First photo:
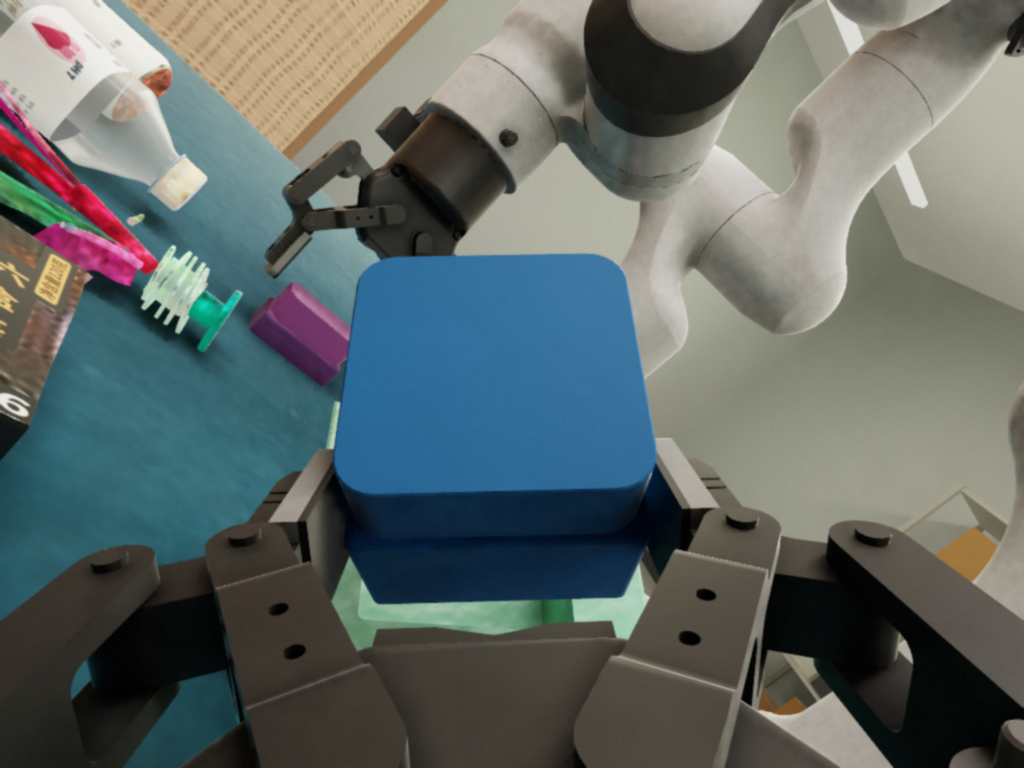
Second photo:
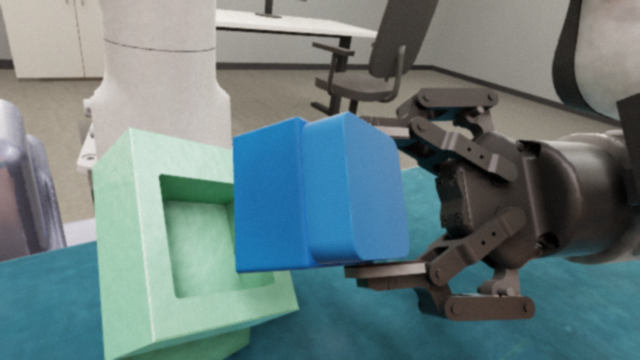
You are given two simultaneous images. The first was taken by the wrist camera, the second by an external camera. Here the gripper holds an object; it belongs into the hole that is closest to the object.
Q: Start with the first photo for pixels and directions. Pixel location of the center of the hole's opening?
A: (470, 527)
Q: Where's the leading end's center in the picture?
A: (497, 485)
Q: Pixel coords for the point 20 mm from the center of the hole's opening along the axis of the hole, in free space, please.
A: (483, 495)
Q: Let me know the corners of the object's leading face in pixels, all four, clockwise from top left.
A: (391, 393), (600, 388), (627, 598), (372, 605)
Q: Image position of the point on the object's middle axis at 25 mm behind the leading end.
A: (496, 441)
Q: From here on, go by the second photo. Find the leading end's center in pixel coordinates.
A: (277, 207)
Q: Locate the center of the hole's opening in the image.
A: (221, 232)
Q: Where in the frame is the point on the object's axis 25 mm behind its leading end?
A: (316, 201)
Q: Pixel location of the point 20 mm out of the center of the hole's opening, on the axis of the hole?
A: (242, 219)
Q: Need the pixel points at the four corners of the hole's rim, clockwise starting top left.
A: (158, 173), (253, 186), (276, 284), (175, 299)
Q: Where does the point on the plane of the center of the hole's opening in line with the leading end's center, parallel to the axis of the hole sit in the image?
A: (232, 233)
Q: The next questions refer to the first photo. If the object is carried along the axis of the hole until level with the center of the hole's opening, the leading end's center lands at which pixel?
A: (469, 550)
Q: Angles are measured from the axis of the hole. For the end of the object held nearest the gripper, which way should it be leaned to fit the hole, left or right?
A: right
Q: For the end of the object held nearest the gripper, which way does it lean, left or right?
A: left
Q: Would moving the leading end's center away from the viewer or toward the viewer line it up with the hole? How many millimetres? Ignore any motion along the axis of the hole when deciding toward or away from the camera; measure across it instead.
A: 8 mm away
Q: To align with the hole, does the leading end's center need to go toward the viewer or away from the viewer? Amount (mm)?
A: 8 mm away
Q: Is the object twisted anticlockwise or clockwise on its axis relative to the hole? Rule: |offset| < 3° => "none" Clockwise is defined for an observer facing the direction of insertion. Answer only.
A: none
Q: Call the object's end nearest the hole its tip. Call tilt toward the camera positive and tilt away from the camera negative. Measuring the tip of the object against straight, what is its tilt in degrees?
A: -11.2°
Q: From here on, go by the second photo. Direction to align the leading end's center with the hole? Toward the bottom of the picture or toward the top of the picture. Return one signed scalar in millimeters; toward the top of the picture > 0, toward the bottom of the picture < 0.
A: 4
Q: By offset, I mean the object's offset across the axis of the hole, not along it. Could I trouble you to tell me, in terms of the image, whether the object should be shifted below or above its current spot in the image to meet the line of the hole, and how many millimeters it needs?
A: Above, 4 mm
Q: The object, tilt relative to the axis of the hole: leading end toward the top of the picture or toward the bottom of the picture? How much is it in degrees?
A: 15.9° up
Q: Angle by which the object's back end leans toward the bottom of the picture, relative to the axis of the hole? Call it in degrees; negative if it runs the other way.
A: 15.9
